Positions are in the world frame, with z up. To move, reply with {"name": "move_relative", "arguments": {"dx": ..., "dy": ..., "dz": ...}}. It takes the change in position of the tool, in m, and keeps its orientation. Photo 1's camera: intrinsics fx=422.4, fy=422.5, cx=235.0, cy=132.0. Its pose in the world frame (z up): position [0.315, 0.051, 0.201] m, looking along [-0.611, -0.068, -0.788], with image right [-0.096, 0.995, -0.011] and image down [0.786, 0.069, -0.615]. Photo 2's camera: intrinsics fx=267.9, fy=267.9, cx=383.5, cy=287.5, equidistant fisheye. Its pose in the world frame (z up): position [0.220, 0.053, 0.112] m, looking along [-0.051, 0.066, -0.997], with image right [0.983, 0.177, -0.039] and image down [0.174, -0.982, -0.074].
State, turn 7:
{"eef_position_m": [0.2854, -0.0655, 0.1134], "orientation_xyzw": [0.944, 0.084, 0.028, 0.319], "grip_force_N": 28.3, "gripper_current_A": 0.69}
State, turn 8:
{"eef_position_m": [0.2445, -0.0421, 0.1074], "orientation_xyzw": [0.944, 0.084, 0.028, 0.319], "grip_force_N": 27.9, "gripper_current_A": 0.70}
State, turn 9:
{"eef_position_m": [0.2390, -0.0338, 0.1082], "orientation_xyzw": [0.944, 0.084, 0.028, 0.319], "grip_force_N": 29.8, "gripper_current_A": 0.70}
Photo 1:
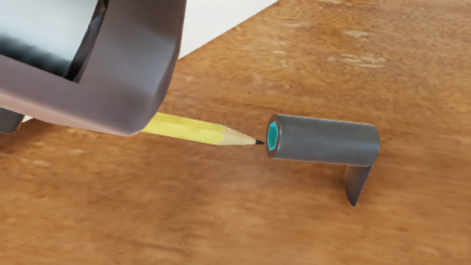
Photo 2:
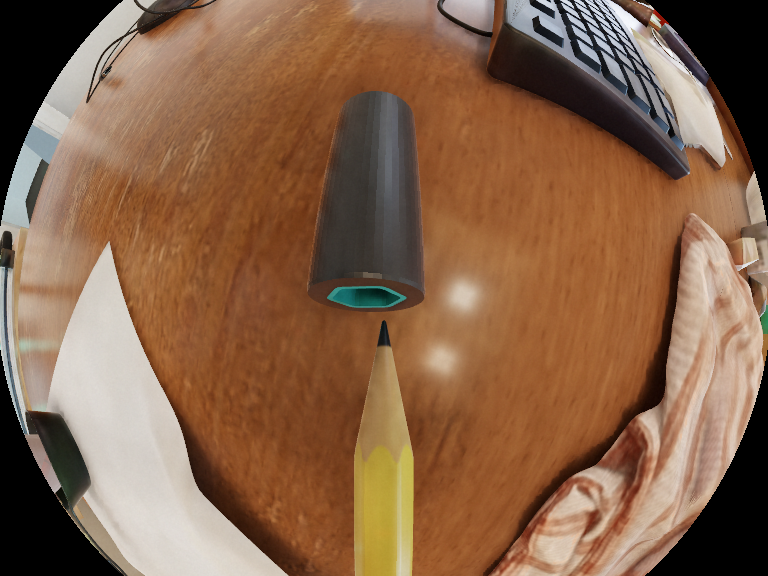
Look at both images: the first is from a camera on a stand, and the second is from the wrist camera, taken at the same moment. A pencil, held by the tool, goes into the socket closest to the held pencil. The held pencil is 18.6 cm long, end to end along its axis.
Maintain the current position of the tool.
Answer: {"name": "move_relative", "arguments": {"dx": 0.0000, "dy": 0.0000, "dz": 0.0000}}
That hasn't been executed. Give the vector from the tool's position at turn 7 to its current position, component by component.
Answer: [-0.0464, 0.0317, -0.0052]
